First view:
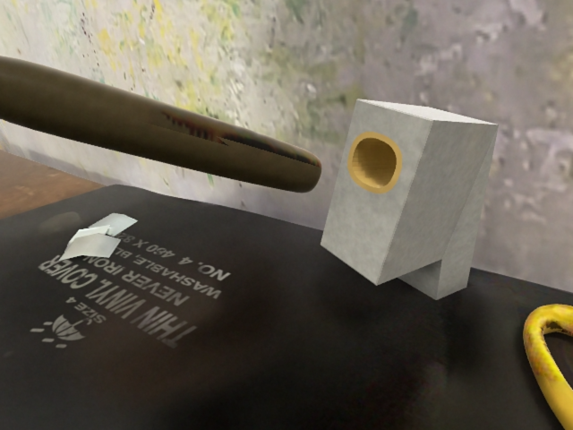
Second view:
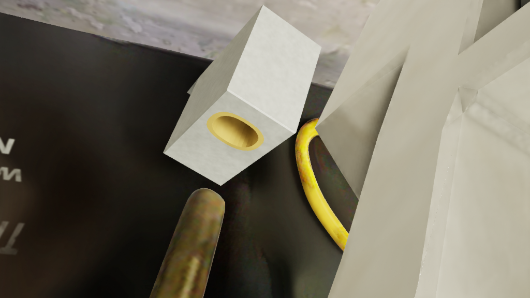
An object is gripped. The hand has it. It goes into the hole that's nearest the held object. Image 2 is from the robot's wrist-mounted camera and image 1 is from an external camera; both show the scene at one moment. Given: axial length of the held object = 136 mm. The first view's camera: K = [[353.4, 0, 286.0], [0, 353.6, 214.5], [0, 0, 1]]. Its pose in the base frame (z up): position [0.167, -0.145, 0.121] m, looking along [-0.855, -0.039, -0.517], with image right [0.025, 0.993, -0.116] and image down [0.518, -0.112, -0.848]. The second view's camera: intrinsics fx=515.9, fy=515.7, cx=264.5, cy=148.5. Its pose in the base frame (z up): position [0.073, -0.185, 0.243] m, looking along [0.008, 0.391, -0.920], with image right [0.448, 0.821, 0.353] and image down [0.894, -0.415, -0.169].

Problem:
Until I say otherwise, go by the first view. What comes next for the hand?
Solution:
Swing the object's rear end 14 deg toward the bottom of the picture and 4 deg to the far side, pivoting on its leading end. Move the object 1.8 mm toward the top of the picture. Then push it straight in.
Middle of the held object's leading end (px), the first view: [309, 173]
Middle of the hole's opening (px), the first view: [372, 162]
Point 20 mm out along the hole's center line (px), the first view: [327, 165]
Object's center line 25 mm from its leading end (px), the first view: [231, 151]
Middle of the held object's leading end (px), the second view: [208, 197]
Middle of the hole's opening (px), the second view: [235, 132]
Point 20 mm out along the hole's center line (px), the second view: [217, 178]
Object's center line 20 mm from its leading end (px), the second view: [192, 246]
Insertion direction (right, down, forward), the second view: [0.26, -0.78, 0.57]
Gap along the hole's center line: 26.7 mm
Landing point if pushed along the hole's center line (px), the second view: [233, 134]
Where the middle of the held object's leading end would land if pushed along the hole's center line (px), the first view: [371, 168]

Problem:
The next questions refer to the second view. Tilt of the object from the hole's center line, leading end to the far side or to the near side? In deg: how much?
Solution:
14 deg to the far side

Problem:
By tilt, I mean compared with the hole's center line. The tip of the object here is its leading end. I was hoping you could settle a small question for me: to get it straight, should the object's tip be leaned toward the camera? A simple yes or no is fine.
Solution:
Yes
